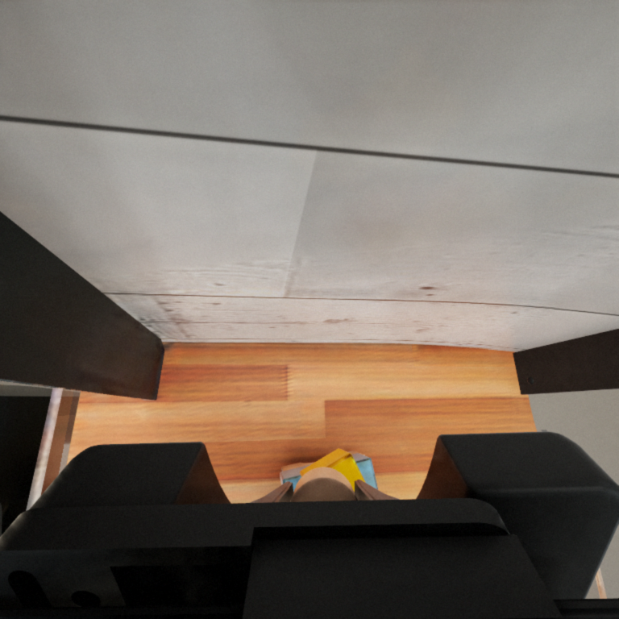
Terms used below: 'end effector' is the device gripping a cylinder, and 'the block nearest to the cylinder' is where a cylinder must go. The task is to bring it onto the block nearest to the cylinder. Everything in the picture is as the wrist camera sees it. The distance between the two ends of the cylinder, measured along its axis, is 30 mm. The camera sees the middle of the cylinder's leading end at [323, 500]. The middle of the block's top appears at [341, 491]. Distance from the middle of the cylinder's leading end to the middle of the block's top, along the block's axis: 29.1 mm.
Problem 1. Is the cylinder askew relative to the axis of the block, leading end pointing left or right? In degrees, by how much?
right, 11°
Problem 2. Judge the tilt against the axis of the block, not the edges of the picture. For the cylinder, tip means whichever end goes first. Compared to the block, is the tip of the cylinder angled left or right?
Right.
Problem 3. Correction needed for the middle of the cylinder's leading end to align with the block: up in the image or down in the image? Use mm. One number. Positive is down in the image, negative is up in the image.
2
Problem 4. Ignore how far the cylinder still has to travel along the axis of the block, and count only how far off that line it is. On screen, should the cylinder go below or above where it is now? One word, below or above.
below
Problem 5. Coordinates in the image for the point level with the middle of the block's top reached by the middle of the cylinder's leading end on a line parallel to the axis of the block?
[313, 487]
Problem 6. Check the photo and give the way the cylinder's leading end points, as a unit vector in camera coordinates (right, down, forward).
[0.04, 0.31, 0.95]
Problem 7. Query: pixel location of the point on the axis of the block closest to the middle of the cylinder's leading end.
[356, 505]
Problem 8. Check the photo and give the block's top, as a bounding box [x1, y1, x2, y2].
[305, 452, 376, 533]
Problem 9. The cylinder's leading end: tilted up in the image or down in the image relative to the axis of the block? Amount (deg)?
down, 1°
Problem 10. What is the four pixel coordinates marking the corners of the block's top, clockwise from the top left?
[305, 480], [351, 452], [376, 502], [330, 533]
